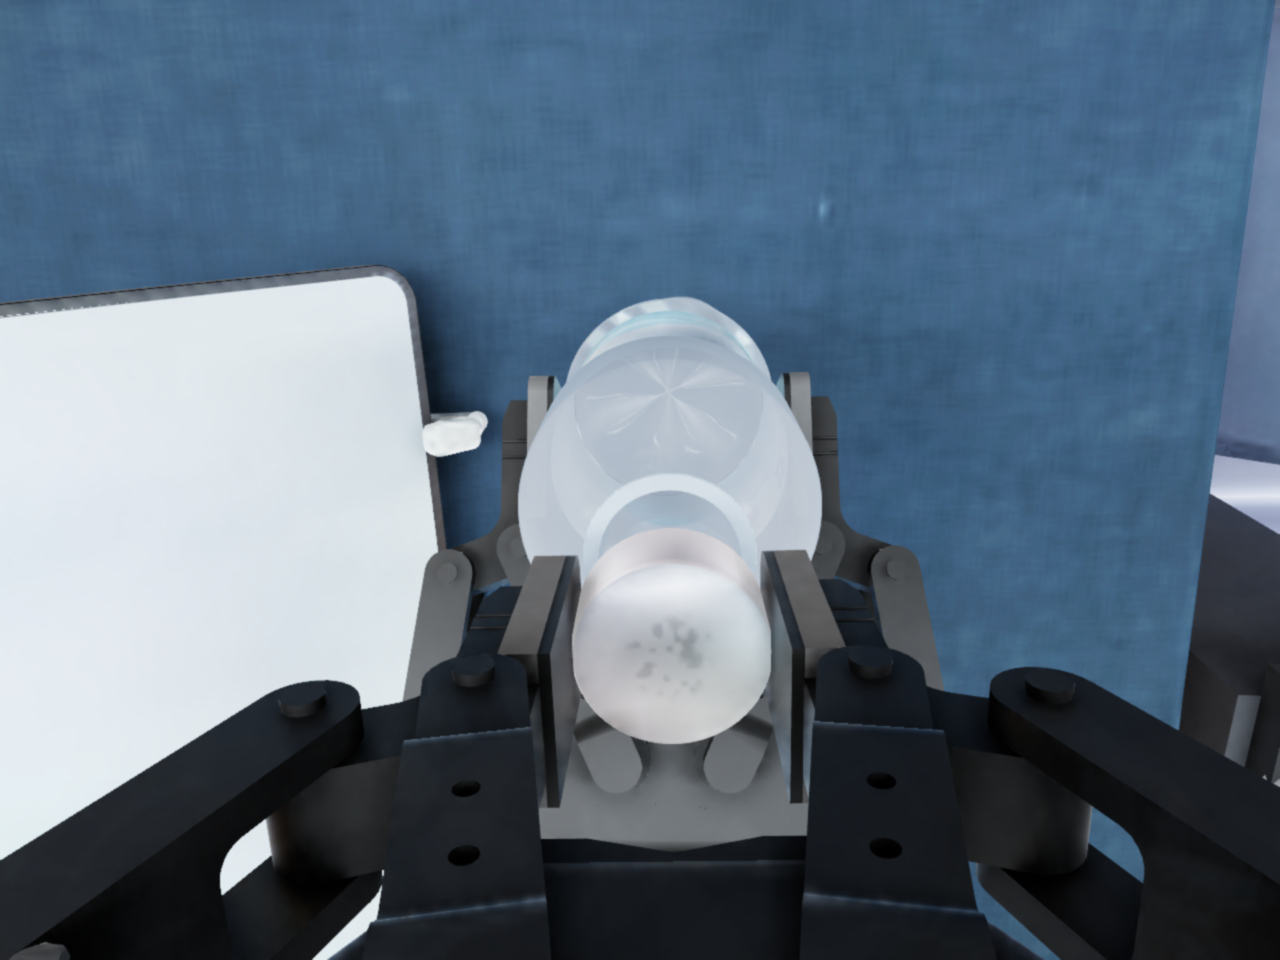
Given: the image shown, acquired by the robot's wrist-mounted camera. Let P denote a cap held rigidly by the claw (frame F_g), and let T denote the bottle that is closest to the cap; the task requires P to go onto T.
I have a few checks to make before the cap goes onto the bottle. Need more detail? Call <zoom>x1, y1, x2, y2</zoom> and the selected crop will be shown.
<zoom>420, 420, 770, 770</zoom>
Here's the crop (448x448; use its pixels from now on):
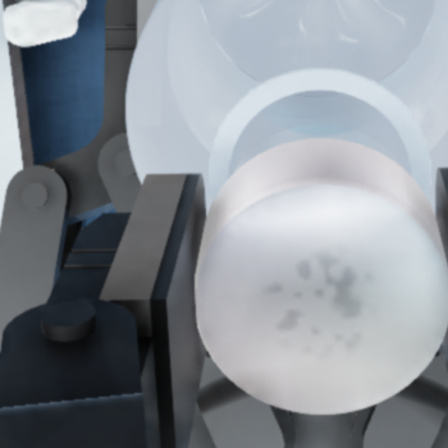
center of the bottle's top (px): (319, 176)
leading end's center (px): (320, 249)
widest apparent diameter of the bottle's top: 225 px
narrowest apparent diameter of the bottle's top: 208 px
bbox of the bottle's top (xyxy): [207, 69, 432, 278]
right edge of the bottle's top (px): (432, 175)
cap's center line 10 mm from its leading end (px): (321, 285)
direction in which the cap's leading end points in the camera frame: [0.02, -0.29, 0.96]
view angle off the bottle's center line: 22°
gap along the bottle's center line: 17.9 mm
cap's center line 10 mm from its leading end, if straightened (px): (321, 285)
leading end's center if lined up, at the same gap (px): (319, 229)

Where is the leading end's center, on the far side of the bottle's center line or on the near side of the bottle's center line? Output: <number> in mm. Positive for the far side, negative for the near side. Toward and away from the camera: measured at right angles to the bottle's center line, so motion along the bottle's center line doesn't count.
2.8

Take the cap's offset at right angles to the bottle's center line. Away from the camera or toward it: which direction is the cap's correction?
Toward the camera.

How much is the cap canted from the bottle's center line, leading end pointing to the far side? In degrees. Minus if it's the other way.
0
